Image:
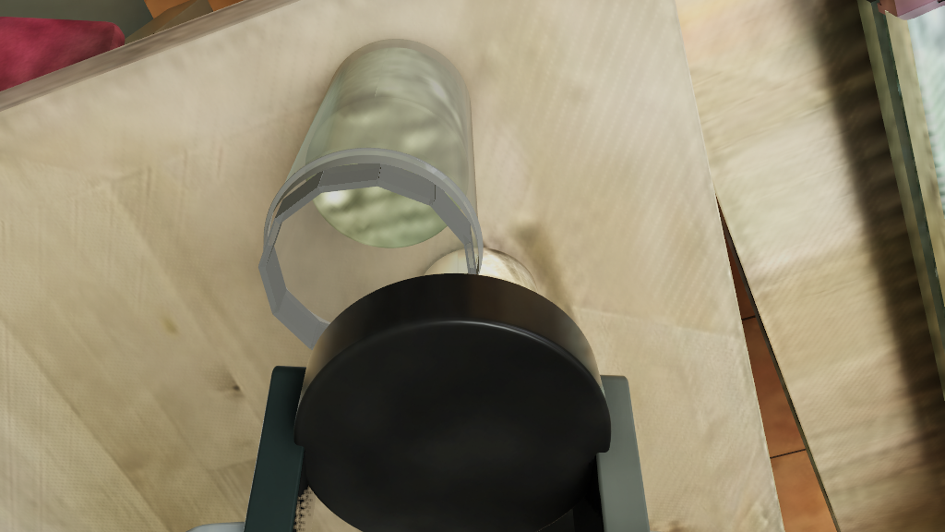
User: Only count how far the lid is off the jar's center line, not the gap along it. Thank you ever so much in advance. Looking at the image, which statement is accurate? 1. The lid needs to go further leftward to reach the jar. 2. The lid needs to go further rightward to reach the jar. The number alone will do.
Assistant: 1
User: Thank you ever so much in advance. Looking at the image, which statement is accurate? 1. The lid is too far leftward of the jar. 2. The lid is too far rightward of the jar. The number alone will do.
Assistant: 2
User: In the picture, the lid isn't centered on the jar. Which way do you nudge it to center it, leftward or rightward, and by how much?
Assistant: Leftward, 17.3 mm
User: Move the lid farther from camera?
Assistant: No
